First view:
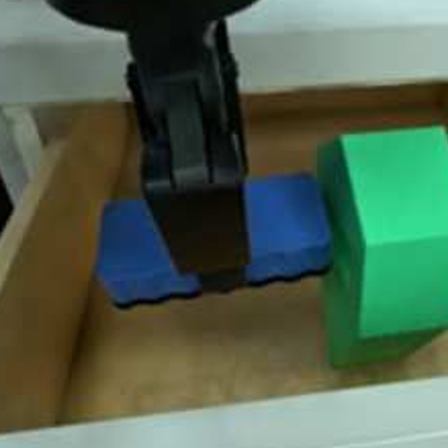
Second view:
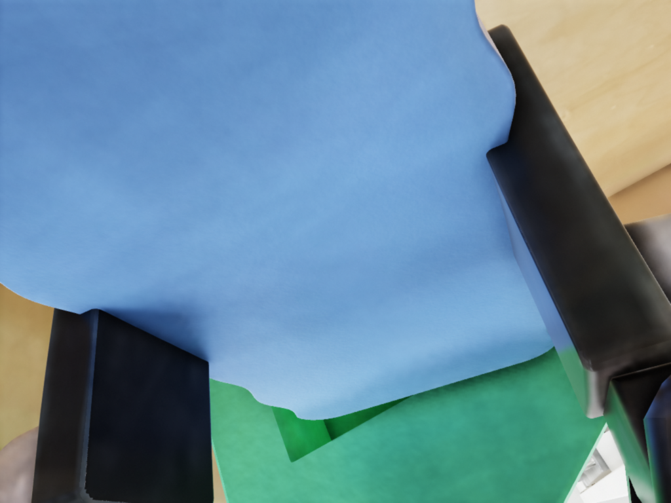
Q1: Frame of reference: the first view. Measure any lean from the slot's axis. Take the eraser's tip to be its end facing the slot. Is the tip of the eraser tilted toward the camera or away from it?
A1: toward

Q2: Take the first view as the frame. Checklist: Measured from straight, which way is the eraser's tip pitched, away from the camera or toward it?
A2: The tip is pitched 3° toward the camera.

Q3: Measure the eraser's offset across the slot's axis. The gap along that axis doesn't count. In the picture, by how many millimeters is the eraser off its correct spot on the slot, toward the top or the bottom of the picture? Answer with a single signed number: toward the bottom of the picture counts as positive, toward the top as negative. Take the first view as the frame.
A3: -8.2 mm

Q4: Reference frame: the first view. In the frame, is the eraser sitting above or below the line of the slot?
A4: Above

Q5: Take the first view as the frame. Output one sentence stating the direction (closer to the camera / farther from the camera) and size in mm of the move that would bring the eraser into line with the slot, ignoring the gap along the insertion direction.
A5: Move it 6.6 mm closer to the camera.

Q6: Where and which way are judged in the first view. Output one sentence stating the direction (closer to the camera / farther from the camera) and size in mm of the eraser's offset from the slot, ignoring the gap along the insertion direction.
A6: The eraser is 6.6 mm farther from the camera.

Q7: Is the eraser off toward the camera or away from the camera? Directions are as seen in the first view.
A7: away from the camera

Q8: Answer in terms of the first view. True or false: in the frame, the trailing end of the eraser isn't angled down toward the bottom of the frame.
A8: False

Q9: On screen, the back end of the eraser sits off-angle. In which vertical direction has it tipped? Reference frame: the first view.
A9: Down
